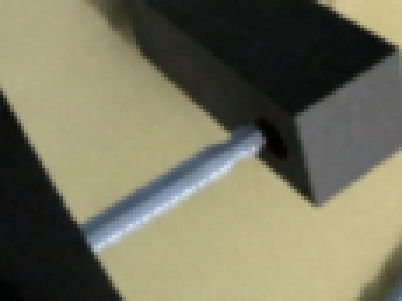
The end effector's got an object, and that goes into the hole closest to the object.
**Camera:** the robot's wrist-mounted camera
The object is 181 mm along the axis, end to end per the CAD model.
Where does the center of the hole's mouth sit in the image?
[271, 137]
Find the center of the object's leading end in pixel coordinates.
[257, 134]
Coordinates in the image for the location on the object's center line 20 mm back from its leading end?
[182, 181]
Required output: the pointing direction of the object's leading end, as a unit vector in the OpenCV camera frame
[0.79, -0.47, 0.39]
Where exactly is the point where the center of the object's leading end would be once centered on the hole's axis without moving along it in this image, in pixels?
[260, 144]
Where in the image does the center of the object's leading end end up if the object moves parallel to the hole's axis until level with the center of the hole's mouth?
[268, 127]
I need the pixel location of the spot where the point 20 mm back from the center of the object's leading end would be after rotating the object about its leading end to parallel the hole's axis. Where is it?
[182, 181]
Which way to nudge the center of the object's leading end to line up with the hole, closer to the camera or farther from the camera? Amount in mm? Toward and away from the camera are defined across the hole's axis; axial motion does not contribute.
Can't tell exactly from this view: probably between 0.0 mm and 11.0 mm farther. I'd look again from closer, or from another side.
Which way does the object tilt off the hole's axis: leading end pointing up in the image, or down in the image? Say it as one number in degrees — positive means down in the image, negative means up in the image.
0
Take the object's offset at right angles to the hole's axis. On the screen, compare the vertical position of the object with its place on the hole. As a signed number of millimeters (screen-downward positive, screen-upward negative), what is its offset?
-2.3 mm
